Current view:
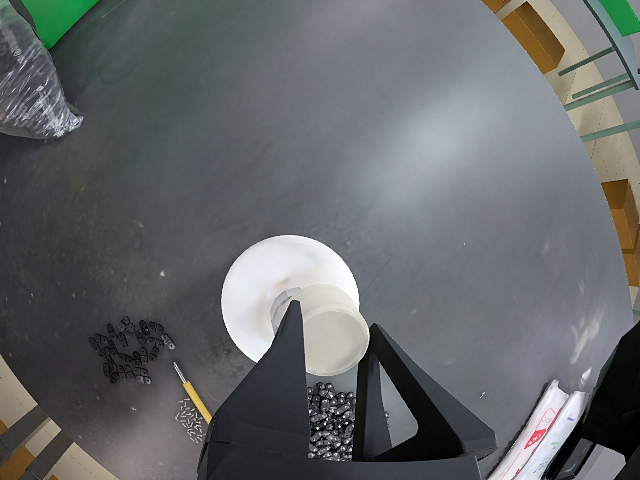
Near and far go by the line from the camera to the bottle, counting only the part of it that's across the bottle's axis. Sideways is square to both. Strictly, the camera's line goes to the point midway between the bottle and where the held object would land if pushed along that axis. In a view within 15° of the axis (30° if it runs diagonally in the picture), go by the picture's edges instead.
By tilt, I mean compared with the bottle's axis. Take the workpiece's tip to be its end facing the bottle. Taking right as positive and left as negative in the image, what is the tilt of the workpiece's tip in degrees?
6.3°
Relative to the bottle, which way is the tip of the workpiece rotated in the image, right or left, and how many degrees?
Right, 6.3 degrees
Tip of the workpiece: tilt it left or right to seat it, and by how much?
Left by 6.3°
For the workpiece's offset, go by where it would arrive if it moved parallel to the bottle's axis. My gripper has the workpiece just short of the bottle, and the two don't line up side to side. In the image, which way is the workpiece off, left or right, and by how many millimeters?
Right, 9.0 mm
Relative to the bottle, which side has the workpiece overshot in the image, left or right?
Right
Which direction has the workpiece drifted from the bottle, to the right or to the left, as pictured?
It has drifted to the right.
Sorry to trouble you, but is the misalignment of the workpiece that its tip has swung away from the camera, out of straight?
No
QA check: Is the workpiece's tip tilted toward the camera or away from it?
The tip is tilted 5.6° toward the camera.
